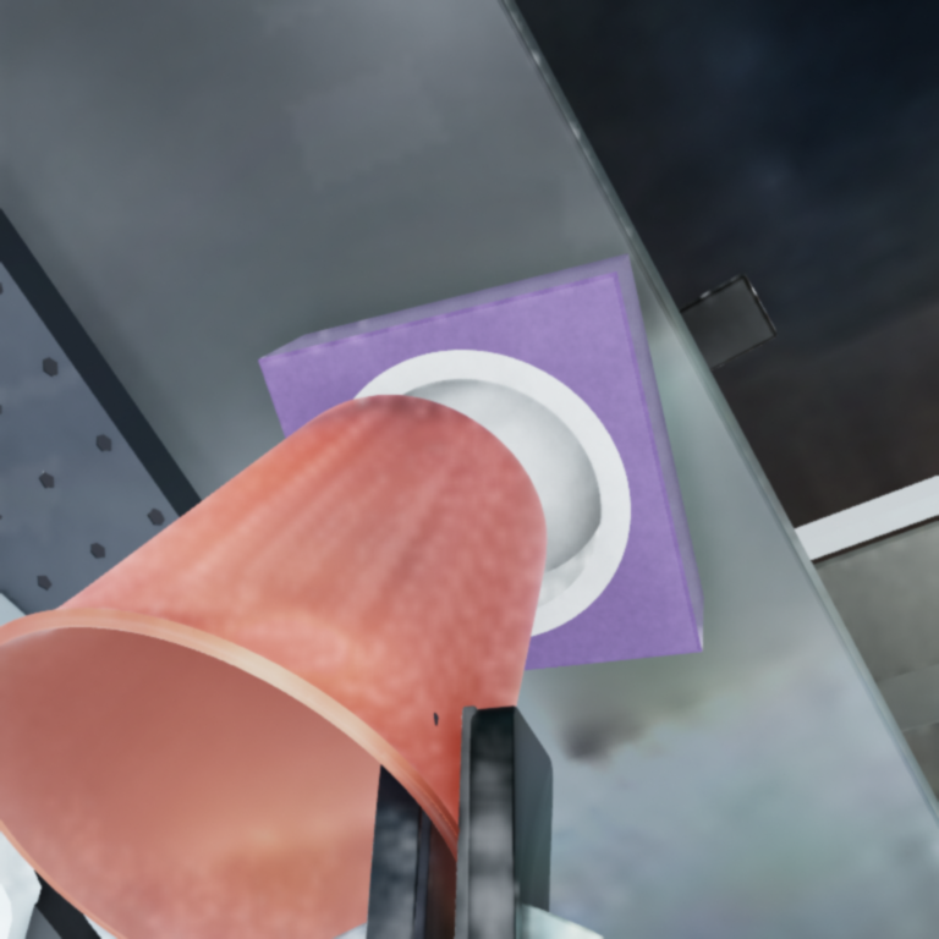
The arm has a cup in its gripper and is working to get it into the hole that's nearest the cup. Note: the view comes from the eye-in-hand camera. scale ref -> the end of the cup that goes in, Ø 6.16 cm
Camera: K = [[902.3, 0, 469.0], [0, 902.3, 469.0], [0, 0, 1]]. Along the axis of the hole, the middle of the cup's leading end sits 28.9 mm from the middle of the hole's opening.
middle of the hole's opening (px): (471, 504)
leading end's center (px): (417, 512)
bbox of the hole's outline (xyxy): [350, 379, 601, 617]
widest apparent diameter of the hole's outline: 258 px
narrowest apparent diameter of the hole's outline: 229 px
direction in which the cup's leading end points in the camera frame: [0.30, -0.51, 0.80]
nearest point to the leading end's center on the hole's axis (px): (438, 556)
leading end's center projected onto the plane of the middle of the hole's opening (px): (453, 464)

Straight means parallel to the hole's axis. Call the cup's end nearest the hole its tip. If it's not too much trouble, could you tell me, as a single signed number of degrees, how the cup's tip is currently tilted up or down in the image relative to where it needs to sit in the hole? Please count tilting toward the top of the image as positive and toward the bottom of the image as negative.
+10°

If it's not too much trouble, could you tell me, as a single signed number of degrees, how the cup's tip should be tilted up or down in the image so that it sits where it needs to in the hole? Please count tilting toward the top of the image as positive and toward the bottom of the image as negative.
-10°

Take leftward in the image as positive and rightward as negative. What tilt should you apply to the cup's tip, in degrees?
4°

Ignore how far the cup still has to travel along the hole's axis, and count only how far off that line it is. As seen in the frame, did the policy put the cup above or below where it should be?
Above

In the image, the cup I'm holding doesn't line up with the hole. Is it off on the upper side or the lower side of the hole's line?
upper
